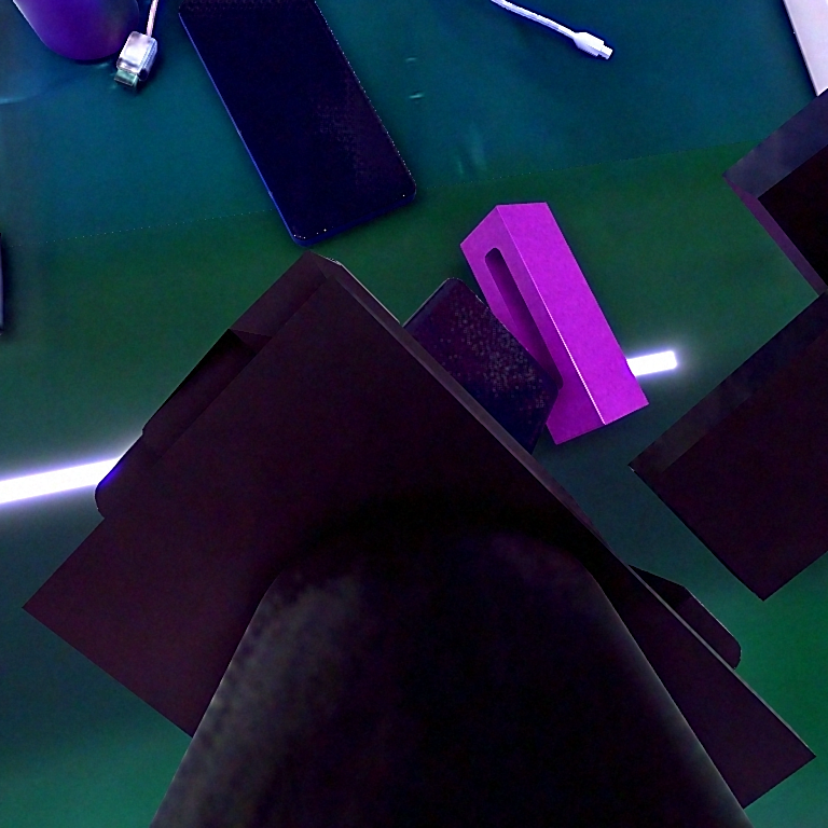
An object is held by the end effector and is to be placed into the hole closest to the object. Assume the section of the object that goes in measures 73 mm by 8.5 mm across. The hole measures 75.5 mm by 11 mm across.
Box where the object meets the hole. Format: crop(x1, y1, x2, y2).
crop(350, 170, 630, 450)
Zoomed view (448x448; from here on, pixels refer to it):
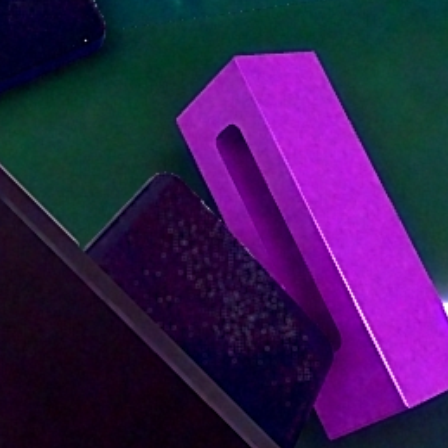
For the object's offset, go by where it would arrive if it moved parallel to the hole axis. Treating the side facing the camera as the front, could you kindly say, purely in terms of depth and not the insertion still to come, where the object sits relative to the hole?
In front of it
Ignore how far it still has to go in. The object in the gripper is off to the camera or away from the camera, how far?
To the camera, 3 mm.
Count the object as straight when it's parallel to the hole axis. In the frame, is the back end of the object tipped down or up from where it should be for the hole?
down
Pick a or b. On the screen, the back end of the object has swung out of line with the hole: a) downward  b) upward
a
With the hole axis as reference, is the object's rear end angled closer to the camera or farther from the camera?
Closer
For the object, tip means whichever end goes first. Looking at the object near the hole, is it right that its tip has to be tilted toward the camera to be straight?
Yes
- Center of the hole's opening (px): [277, 239]
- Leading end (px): [247, 264]
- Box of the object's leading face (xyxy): [156, 167, 336, 354]
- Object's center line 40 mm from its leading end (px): [196, 342]
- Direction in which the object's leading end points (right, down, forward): [0.44, -0.59, 0.67]
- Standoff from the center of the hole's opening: 18 mm
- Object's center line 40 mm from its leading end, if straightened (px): [141, 292]
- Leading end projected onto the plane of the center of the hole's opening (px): [289, 253]
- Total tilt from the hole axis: 28 degrees
